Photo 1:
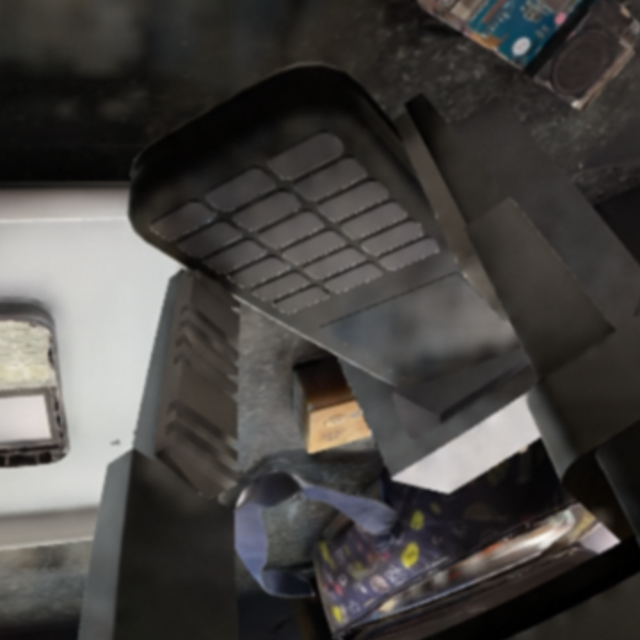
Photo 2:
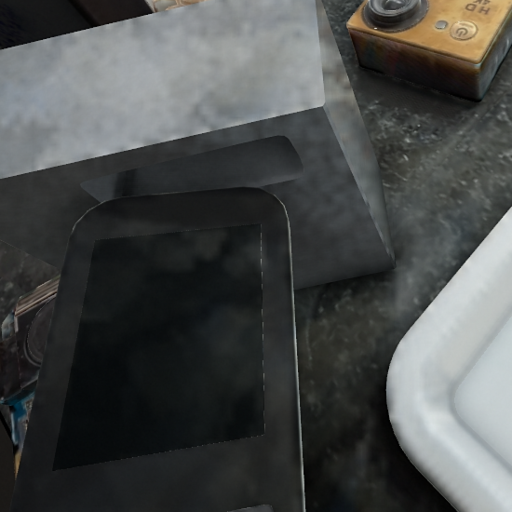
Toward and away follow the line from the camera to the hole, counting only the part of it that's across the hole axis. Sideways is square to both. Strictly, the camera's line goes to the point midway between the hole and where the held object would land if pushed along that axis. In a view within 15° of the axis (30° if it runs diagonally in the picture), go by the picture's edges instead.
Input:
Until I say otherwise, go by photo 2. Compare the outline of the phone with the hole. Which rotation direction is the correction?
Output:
Counterclockwise
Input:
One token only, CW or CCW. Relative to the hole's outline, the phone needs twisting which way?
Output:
CCW
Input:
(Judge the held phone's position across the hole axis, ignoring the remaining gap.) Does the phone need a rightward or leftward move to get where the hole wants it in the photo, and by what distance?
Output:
Rightward, 1 mm
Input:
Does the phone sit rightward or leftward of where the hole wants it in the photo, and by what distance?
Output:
Leftward, 1 mm
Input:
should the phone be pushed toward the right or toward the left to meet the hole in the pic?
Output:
toward the right
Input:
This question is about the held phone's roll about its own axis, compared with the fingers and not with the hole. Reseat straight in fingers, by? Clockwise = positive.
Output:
-14°
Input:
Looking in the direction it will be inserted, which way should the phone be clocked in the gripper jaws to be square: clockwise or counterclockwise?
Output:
Counterclockwise
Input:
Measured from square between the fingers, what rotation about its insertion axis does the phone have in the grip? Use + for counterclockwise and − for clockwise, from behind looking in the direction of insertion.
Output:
-14°
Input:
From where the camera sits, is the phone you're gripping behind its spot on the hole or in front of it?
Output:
Behind
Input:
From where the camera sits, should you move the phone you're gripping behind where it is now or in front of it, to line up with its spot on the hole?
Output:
In front
